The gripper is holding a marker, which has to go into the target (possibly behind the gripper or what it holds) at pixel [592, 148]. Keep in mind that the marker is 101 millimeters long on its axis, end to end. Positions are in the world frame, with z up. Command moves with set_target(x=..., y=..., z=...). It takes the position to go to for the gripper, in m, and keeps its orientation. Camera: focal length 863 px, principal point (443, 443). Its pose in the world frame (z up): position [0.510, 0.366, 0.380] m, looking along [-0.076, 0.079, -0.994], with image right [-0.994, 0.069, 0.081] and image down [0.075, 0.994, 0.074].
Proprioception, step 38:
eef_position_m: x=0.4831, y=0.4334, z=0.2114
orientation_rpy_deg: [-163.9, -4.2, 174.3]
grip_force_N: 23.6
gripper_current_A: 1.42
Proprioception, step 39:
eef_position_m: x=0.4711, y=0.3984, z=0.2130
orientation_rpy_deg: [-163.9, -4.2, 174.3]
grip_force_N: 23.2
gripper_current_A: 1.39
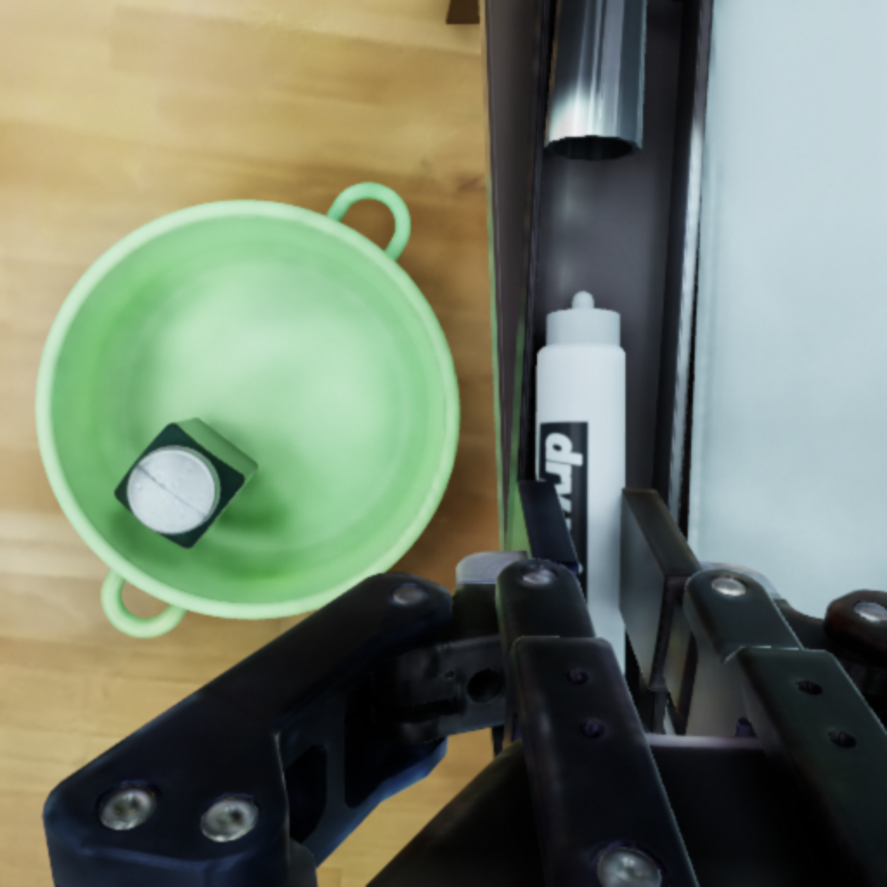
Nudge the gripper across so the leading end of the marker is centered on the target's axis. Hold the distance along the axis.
set_target(x=0.4718, y=0.3983, z=0.2160)
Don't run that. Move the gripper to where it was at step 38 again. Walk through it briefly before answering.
Now at x=0.4711, y=0.3984, z=0.2130
Move by x=0.0120, y=0.0350, z=-0.0016
x: 0.4711 + 0.0120 = 0.4831
y: 0.3984 + 0.0350 = 0.4334
z: 0.2130 - 0.0016 = 0.2114
So: set_target(x=0.4831, y=0.4334, z=0.2114)
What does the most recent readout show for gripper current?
1.39 A
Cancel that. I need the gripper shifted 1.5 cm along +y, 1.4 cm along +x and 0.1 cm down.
set_target(x=0.4851, y=0.4134, z=0.2120)
